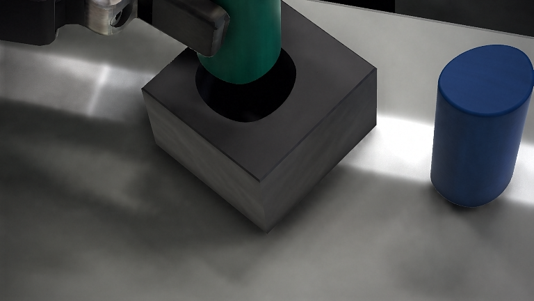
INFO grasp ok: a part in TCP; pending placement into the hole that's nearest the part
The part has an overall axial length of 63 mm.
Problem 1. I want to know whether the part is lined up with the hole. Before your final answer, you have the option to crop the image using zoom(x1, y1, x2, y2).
zoom(120, 0, 340, 220)
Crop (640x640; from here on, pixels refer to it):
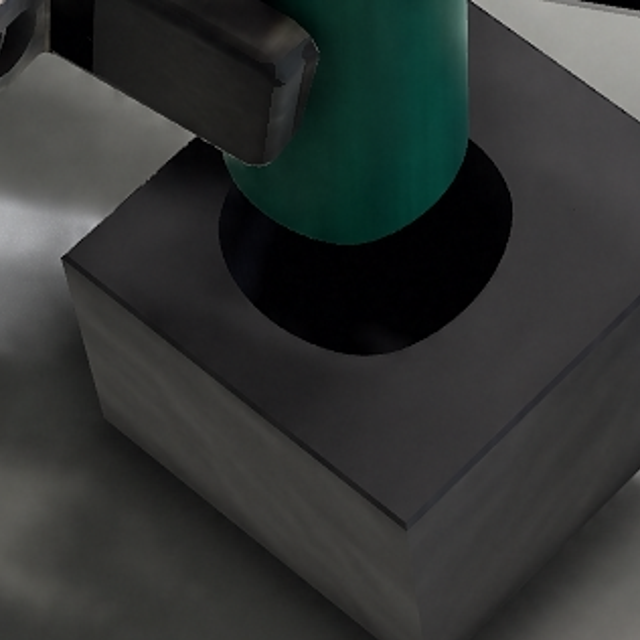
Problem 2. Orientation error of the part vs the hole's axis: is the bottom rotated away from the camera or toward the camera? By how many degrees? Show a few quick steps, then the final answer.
Bottom at (345, 147)
20 mm back along its center line: (339, 34)
If it were straight, that would be at (330, 43)
The difference has a component of 8.6 px away from the camera
At about 7.51 px/mm, that's 8.6 / 7.51 = 1.1 mm
Its top leans asin(1.1 / 20) = 3° that way, so its bottom points toward the camera
Answer: 3° toward
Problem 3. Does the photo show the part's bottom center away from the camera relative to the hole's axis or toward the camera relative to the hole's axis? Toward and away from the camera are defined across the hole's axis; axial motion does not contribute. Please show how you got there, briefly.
Bottom at (345, 147), hole at (365, 228)
Gap along the axis ≈ 6.0 mm
Pushed straight in, it lands at (349, 176)
Its miss has a component of 53.1 px away from the camera
Scale that way ≈ 7.35 px/mm
Offset = 53.1 / 7.35 = 7.2 mm
Answer: away
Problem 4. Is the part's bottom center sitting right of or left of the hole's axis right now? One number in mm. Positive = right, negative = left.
-1.0
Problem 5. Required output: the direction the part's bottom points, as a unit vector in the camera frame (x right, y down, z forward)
[0.02, 0.55, 0.83]
